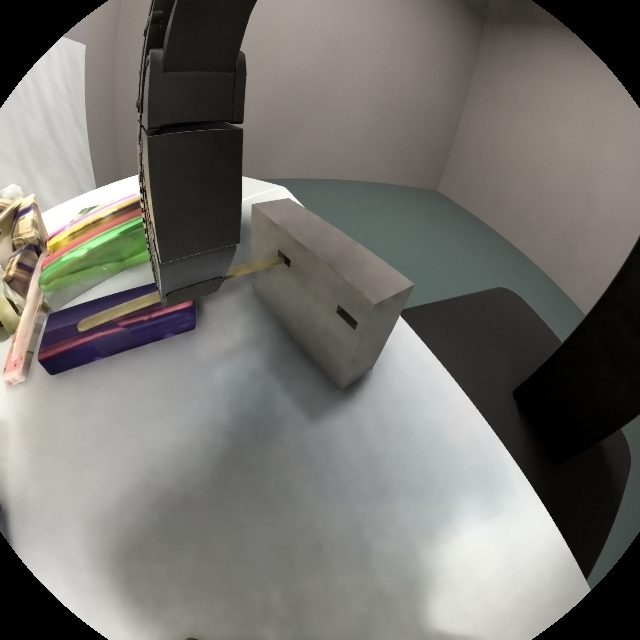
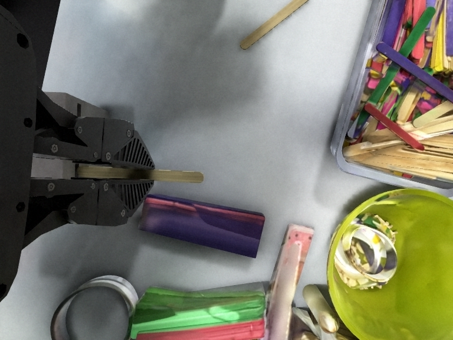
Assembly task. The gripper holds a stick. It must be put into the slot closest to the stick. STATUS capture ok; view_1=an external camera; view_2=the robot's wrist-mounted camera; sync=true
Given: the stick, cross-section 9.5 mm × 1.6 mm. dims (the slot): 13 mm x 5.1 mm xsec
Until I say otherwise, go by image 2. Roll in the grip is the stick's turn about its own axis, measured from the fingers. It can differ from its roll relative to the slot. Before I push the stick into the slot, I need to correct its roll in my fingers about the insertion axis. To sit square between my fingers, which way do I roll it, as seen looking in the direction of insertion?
Clockwise
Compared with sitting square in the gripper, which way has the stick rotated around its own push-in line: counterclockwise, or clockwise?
It has rotated counterclockwise, by 19.0 degrees.
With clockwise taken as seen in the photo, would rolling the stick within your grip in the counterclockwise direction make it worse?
Yes
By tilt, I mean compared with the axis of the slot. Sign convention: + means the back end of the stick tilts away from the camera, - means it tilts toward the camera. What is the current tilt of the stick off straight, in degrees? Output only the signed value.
-2.4
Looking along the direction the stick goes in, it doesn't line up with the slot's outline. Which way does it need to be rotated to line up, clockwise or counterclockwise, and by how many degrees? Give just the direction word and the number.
clockwise 15.8
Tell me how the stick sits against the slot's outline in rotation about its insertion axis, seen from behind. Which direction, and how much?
Counterclockwise, 15.8 degrees
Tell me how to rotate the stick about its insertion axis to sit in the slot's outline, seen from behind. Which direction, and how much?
Clockwise, 15.8 degrees
